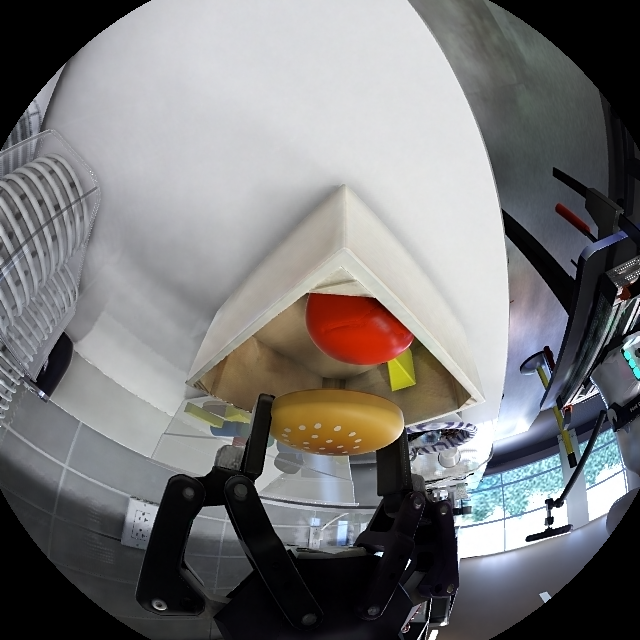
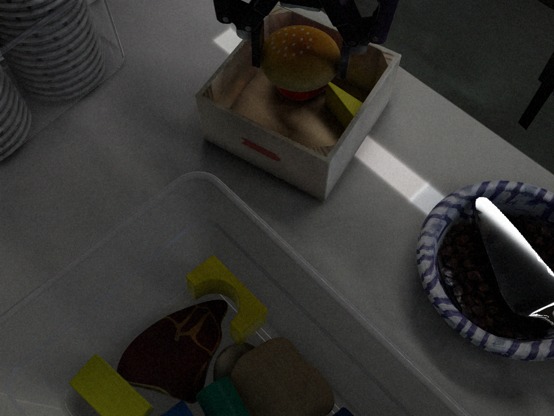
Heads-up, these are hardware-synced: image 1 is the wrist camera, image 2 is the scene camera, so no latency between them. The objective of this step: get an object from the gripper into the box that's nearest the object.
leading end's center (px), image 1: (334,417)
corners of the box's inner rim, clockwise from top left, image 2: (276,4), (395,56), (326,157), (200,94)
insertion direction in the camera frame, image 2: [0.01, 0.47, 0.88]
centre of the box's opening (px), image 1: (333,402)
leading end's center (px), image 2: (299,62)
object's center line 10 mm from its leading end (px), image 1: (333,435)
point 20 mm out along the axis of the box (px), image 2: (300,59)
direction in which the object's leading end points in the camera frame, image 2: [0.00, 0.49, 0.87]
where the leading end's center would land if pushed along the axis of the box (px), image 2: (299,70)
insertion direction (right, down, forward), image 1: [0.09, -0.73, 0.67]

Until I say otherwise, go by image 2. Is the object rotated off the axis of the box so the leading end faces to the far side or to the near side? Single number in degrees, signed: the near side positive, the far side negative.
1
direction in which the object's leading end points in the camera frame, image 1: [0.08, -0.72, 0.69]
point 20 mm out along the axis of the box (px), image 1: (330,437)
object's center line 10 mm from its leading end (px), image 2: (300,53)
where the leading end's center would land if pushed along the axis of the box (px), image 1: (335,398)

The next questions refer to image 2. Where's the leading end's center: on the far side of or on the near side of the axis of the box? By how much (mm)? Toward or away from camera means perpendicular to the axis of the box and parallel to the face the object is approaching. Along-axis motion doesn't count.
5 mm to the far side
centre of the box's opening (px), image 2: (299,75)

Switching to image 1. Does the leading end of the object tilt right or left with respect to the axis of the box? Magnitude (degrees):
1° left

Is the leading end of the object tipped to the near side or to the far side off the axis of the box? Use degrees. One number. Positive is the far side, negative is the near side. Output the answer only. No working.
1
